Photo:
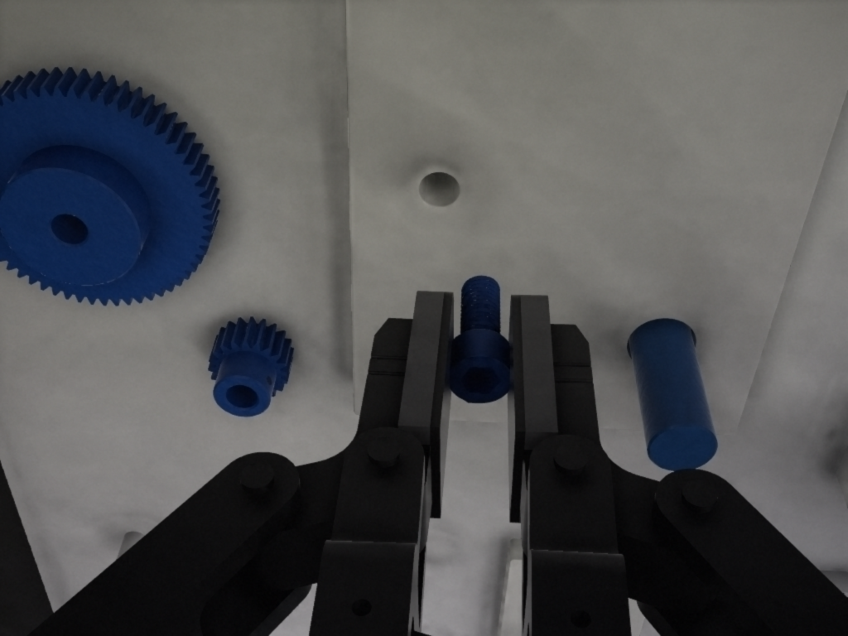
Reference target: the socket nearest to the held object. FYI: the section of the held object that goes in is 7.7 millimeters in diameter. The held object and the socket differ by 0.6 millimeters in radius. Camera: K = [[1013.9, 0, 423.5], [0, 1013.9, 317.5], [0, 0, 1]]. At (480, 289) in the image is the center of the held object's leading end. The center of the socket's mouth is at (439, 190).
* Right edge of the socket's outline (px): (459, 190)
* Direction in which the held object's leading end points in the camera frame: [0.05, -0.65, 0.76]
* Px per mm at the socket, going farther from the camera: 3.8
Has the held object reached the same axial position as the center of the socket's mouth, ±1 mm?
No
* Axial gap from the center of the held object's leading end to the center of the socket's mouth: 33.0 mm
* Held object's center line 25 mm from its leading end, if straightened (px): (480, 374)
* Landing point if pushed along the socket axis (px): (481, 199)
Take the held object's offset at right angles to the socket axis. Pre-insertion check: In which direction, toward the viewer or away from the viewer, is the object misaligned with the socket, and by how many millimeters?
Away from the viewer, 2.2 mm
